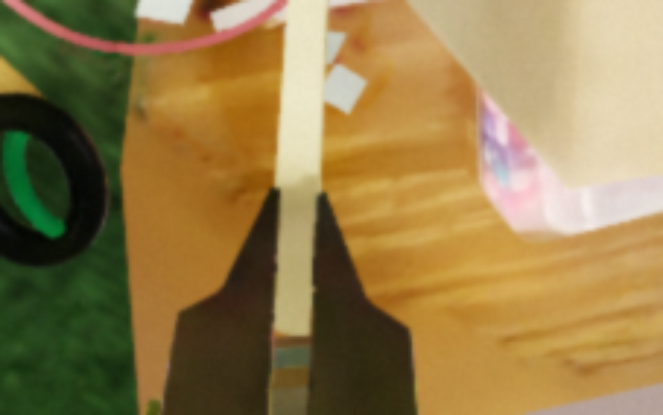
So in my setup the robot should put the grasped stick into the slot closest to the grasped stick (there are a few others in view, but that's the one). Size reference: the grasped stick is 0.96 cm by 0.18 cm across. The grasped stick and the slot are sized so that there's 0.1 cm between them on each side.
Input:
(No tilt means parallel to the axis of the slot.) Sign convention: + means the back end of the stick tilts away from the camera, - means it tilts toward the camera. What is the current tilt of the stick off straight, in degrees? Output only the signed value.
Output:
+3

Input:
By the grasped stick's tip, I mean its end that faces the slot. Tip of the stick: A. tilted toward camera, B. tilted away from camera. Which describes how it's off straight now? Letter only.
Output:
A

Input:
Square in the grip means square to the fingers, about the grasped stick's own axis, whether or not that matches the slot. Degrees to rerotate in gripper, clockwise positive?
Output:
-10°

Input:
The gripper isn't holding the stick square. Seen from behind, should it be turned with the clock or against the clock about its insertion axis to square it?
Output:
It should be turned against the clock.

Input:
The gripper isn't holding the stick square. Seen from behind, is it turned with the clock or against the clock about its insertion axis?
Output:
It's turned with the clock.

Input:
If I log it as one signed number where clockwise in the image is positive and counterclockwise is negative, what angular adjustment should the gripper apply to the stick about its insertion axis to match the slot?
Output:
-19°

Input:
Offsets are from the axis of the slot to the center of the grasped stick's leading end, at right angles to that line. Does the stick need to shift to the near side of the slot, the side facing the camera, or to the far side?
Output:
near

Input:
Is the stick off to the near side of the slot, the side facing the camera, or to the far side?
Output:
far
